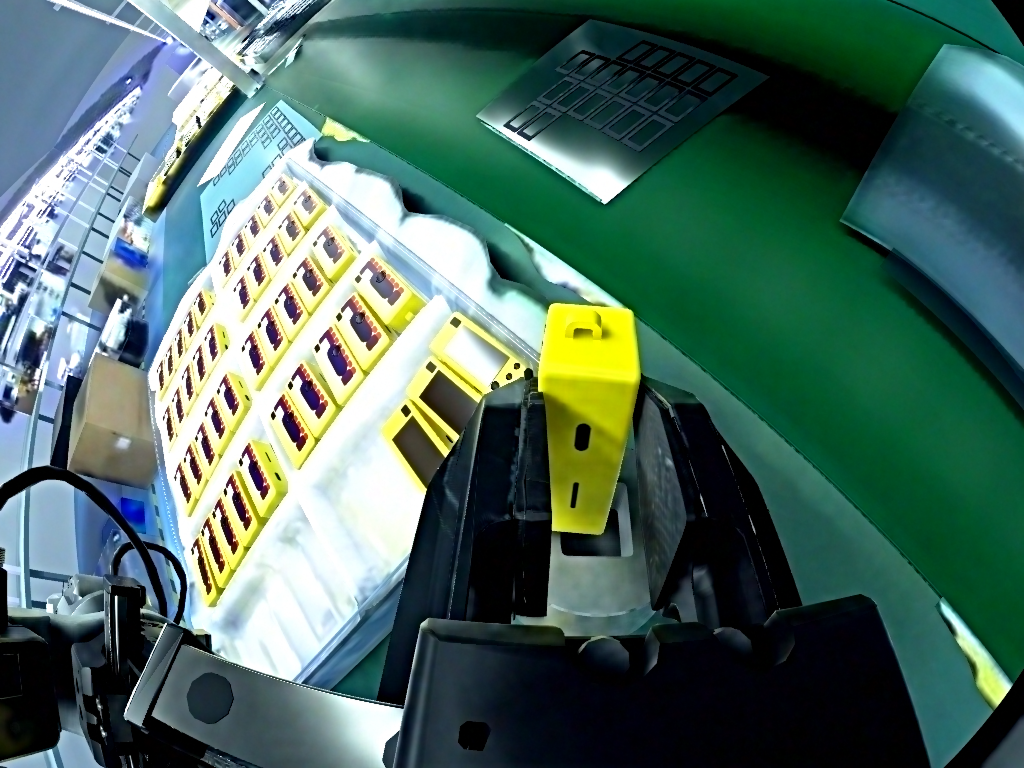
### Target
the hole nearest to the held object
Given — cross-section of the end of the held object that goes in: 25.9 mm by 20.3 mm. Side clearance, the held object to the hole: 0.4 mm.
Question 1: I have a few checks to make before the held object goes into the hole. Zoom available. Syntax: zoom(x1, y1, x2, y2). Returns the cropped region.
zoom(380, 270, 810, 700)
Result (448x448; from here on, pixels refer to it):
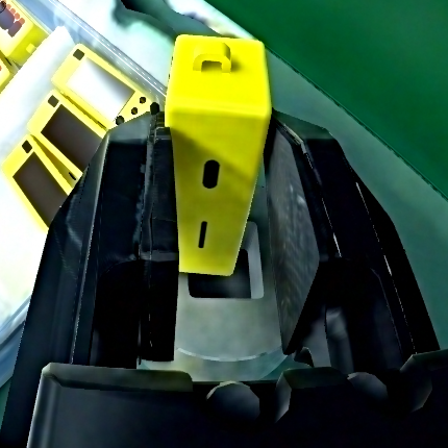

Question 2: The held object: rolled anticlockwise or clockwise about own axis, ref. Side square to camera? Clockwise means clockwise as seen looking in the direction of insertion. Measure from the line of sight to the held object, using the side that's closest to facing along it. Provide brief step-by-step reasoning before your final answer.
Across its leading end, its midline runs from [166, 235] to [233, 241]
Square to the camera, that would run from [166, 234] to [233, 242]
So it's rolled about 2° anticlockwise
Final answer: anticlockwise

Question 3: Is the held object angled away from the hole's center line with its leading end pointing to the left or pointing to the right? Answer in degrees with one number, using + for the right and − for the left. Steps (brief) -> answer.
Leading end at [199, 238]
50 mm back along its center line: [216, 106]
If it were straight, that would be at [221, 106]
The difference has a component of 5.2 px to the left
At about 4.61 px/mm, that's 5.2 / 4.61 = 1.1 mm
Its rear end leans asin(1.1 / 50) = 1° that way, so its leading end points to the right
Final answer: +1

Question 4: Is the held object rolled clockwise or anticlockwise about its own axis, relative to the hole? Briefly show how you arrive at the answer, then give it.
Across its leading end, its midline runs from [166, 235] to [233, 241]
Matched to the hole, that would run from [165, 237] to [233, 239]
So it's rolled about 5° clockwise
Final answer: clockwise

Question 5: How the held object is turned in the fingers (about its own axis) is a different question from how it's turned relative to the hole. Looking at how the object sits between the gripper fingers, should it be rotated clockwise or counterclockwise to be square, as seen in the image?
Counterclockwise

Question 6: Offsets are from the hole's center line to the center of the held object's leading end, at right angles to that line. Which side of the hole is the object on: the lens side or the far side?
the far side

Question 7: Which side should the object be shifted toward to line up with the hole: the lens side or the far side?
the lens side
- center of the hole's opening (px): [224, 257]
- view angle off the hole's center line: 33°
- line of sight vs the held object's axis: 35°
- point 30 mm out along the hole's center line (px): [241, 191]
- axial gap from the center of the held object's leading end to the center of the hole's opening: 1.4 mm
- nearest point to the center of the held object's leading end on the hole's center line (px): [225, 255]
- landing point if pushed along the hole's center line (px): [199, 241]
